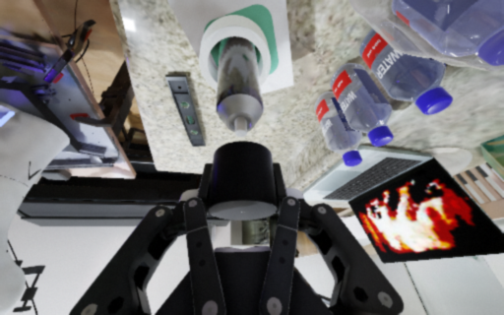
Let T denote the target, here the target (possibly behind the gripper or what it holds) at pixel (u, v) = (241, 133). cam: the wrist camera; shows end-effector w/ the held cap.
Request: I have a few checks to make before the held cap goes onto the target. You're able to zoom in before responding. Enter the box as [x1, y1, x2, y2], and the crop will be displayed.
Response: [190, 80, 300, 190]
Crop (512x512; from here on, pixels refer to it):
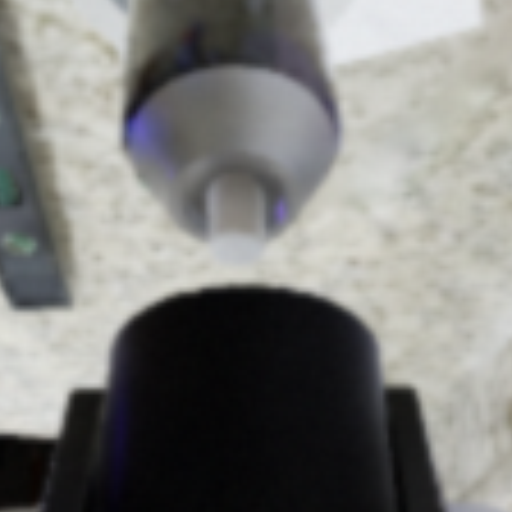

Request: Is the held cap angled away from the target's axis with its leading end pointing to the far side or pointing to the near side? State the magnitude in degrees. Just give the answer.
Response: 0 degrees
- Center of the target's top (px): (237, 251)
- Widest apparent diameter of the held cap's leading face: 271 px
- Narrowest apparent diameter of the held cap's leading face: 147 px
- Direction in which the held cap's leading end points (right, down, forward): [-0.03, -0.84, 0.54]
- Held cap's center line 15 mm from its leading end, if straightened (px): (249, 436)
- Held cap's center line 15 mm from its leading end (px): (246, 436)
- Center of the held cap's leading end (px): (246, 366)

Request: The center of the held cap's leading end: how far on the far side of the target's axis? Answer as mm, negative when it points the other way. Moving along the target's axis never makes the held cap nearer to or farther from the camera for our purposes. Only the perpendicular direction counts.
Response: -1.7
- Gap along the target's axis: 30.0 mm
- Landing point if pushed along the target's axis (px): (240, 246)
